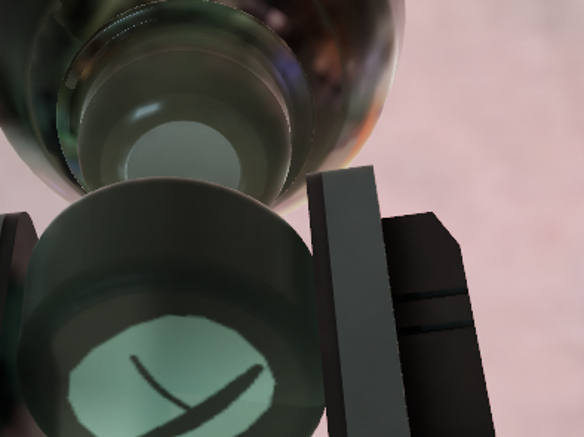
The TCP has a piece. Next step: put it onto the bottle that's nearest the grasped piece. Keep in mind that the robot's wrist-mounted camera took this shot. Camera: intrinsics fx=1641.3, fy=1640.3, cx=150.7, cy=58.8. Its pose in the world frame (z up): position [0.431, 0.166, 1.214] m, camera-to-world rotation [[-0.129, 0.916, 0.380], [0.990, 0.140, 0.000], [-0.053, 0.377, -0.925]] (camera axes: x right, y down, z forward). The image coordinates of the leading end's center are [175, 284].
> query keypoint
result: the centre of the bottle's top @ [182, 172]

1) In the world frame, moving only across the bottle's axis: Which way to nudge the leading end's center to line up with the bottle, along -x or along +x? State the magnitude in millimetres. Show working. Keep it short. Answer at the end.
Move right ≈ -0.2 mm, along [-0.07, 1.00, 0.00]
Move to the far side ≈ 3.6 mm, along [1.00, 0.07, 0.00]
x: -0.2 × -0.07 + 3.6 × 1.0 = 3.6 mm
Final answer: +x, 3.6 mm
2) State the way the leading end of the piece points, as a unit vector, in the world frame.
[-0.17, -0.02, -0.99]
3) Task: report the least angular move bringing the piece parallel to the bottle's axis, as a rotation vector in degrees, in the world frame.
[1, -10, 0]
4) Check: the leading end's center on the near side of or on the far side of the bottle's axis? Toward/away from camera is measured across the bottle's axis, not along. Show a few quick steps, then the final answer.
Leading end at [175, 284], bottle at [182, 172]
Gap along the axis ≈ 32.8 mm
Pushed straight on, it lands at [186, 145]
Its miss has a component of 27.1 px to the near side
Scale that way ≈ 7.61 px/mm
Offset = 27.1 / 7.61 = 3.6 mm
Final answer: Near side
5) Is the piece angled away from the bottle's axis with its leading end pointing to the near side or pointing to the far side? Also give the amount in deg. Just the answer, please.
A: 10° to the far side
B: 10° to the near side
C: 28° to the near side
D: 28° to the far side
B
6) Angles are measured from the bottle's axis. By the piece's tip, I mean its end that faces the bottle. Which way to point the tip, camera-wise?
Away from the camera.
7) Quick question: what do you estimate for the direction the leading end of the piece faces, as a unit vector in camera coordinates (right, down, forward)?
[0.05, -0.53, 0.85]
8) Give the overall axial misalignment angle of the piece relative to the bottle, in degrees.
10°
